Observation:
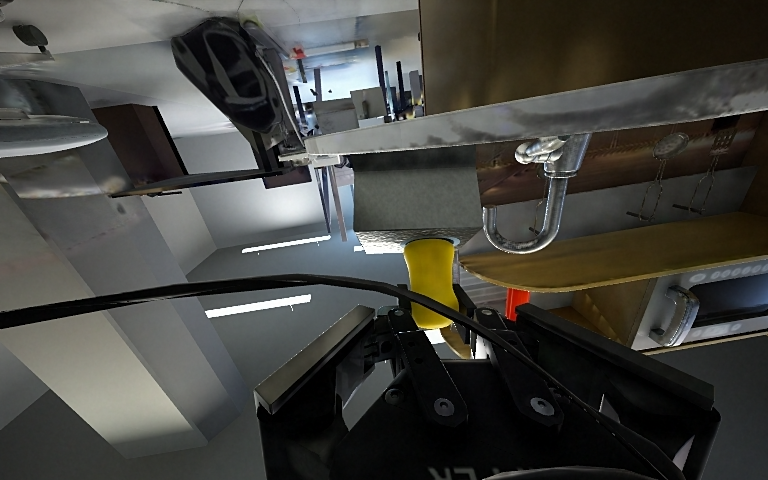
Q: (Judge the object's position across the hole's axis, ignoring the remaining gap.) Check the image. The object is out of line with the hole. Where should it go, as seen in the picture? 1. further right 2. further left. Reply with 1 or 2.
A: 1
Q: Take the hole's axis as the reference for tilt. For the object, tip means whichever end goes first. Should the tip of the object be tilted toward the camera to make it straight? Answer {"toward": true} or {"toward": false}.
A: {"toward": true}
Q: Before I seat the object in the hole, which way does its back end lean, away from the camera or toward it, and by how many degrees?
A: Toward the camera, by 5 degrees.
